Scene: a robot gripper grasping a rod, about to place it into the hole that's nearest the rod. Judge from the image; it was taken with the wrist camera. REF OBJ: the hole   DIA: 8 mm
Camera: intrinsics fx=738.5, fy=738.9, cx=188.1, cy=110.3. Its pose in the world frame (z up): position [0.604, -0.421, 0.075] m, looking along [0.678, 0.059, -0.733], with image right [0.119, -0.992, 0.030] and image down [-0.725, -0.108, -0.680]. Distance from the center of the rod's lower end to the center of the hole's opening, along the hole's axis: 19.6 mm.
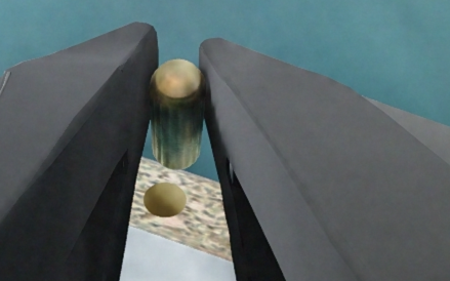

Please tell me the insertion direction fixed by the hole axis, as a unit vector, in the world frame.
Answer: [0.00, 0.00, -1.00]
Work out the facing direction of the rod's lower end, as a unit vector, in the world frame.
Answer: [0.27, 0.03, -0.96]
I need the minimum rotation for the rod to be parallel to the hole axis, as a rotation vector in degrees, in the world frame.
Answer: [-2, 15, 0]
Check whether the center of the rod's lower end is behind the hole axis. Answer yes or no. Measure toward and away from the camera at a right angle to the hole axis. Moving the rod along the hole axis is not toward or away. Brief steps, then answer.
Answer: Lower end at [176, 153], hole at [164, 200]
Gap along the axis ≈ 19.6 mm
Pushed straight in, it lands at [174, 221]
Its miss has a component of 21.8 px toward the viewer
Scale that way ≈ 4.47 px/mm
Offset = 21.8 / 4.47 = 4.9 mm
=> no
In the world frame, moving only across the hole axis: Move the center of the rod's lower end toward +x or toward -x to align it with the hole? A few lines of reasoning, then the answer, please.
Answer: Move to the right ≈ -1.8 mm, along [0.12, -0.99, 0.00]
Move away from the viewer ≈ 4.9 mm, along [0.99, 0.12, 0.00]
x: -1.8 × 0.12 + 4.9 × 0.99 = 4.6 mm
=> +x
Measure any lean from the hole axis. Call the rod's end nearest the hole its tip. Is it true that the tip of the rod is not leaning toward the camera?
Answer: Yes
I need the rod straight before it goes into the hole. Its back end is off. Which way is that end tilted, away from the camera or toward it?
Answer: Toward the camera.
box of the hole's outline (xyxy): [143, 182, 186, 217]
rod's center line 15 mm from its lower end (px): [177, 110]
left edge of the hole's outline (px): [143, 199]
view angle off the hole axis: 36 degrees
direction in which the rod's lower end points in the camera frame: [-0.02, 0.46, 0.89]
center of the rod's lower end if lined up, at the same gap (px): [165, 130]
